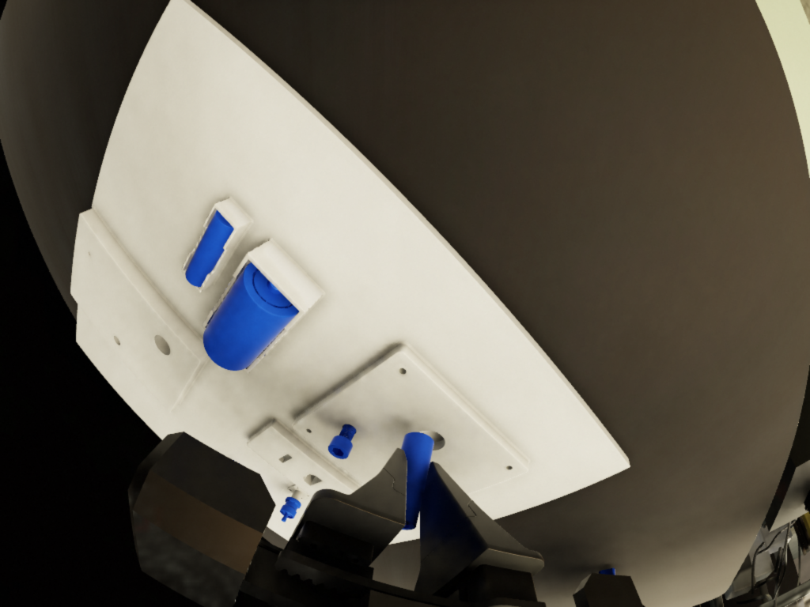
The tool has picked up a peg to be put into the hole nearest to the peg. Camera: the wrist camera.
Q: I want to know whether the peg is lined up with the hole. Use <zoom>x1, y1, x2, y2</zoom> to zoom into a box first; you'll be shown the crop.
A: <zoom>360, 350, 510, 500</zoom>
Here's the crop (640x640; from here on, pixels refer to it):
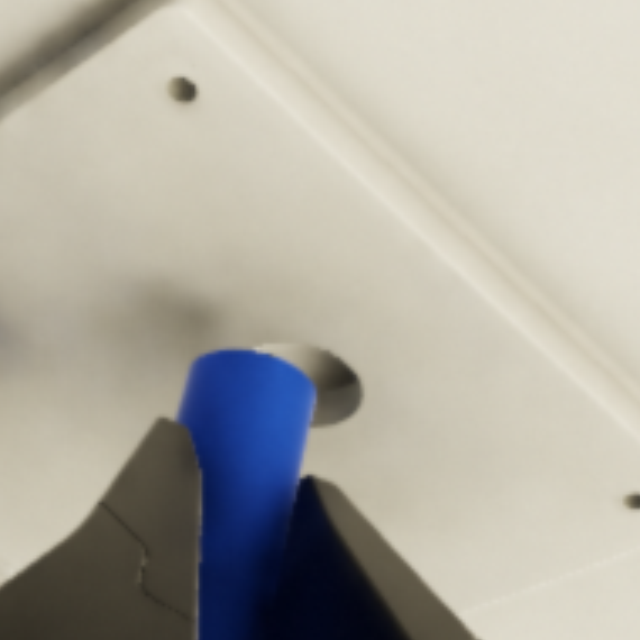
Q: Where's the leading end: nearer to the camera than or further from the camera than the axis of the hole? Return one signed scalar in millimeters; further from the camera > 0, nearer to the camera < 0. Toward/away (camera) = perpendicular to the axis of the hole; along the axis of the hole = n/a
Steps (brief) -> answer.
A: Leading end at (252, 382), hole at (298, 386)
Gap along the axis ≈ 11.5 mm
Pushed straight in, it lands at (271, 317)
Its miss has a component of 59.5 px nearer to the camera
Scale that way ≈ 4.92 px/mm
Offset = 59.5 / 4.92 = 12.1 mm
So: -12.1
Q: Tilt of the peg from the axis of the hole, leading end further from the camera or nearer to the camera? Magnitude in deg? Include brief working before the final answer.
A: Leading end at (252, 382)
30 mm back along its center line: (200, 595)
If it were straight, that would be at (192, 575)
The difference has a component of 19.4 px further from the camera
At about 4.58 px/mm, that's 19.4 / 4.58 = 4.2 mm
Its back end leans asin(4.2 / 30) = 8° that way, so its leading end points nearer to the camera
So: 8° nearer
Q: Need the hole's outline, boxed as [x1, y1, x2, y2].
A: [236, 343, 362, 427]
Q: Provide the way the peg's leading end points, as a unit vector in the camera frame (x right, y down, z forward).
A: [0.22, -0.58, 0.78]
